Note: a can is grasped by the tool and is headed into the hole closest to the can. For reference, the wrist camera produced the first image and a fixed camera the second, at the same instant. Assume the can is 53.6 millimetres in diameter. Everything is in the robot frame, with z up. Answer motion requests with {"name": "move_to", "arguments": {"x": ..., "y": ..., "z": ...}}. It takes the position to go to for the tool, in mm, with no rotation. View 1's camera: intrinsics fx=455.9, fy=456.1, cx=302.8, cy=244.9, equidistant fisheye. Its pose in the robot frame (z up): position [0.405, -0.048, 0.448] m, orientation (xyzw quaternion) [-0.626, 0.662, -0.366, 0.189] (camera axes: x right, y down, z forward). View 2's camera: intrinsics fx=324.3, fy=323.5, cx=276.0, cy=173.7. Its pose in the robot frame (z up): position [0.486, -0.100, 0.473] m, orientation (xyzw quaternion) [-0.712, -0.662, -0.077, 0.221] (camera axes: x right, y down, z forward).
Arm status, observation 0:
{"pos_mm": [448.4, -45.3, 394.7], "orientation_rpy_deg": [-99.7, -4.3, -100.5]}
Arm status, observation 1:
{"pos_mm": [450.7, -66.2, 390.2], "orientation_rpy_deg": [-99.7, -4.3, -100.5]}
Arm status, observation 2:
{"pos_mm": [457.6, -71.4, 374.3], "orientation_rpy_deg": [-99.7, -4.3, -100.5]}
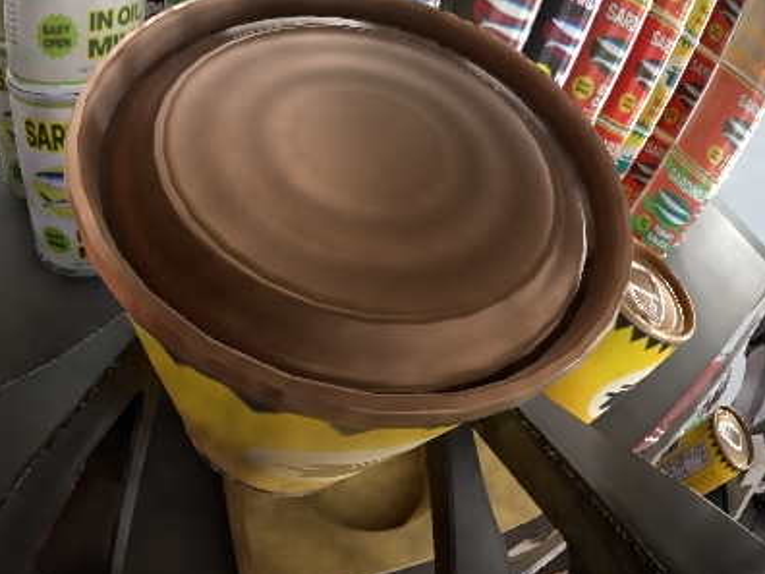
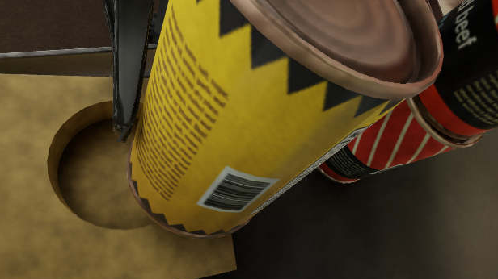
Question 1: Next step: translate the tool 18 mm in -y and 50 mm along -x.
{"name": "move_to", "arguments": {"x": 407.6, "y": -89.4, "z": 374.3}}
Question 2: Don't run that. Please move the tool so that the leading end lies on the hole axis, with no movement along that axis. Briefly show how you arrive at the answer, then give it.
Now at [457.6, -71.4, 374.3]
Move by [-8.6, -26.2, 0.0]
x: 457.6 - 8.6 = 449.0
y: -71.4 - 26.2 = -97.6
z: 374.3 + 0.0 = 374.3
Answer: {"name": "move_to", "arguments": {"x": 449.0, "y": -97.6, "z": 374.3}}
